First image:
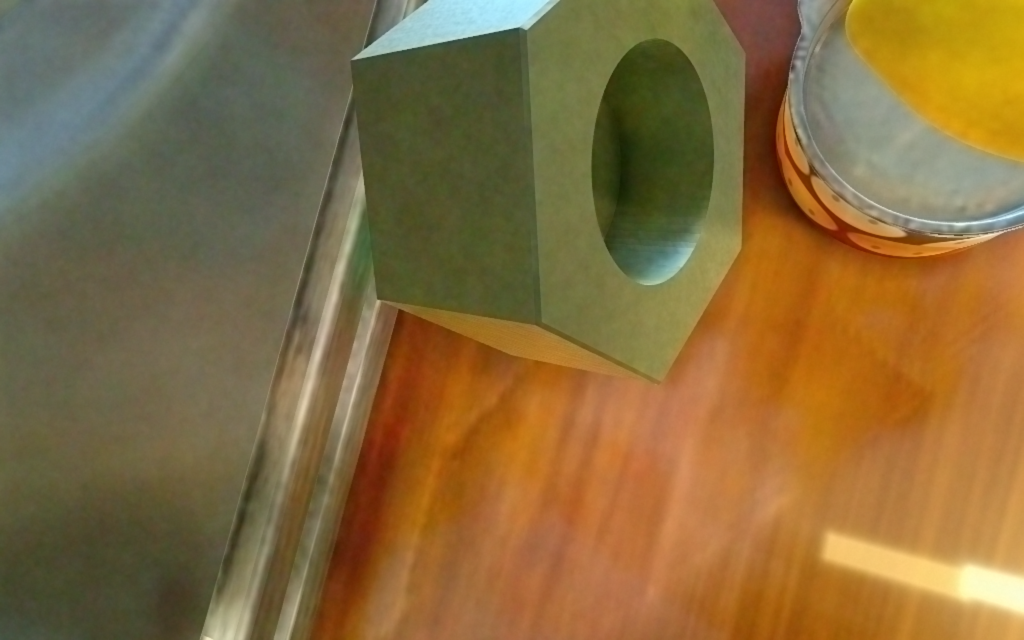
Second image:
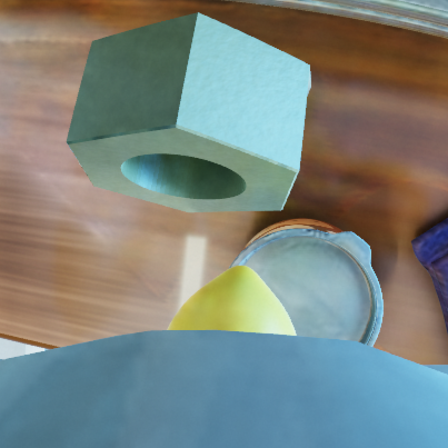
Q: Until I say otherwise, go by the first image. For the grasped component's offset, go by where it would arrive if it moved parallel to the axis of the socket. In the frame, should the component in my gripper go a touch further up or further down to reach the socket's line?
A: down
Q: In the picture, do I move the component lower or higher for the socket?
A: Move it lower in the picture.
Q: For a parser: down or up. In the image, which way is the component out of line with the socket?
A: up
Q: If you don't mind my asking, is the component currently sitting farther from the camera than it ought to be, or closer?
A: farther
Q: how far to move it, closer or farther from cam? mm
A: closer, 10.8 mm
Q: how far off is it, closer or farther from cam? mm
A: farther, 10.8 mm
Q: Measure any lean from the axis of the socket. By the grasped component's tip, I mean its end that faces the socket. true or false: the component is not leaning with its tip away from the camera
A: true
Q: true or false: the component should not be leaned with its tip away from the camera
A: false
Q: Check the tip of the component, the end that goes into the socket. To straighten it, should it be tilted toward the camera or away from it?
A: Away from it
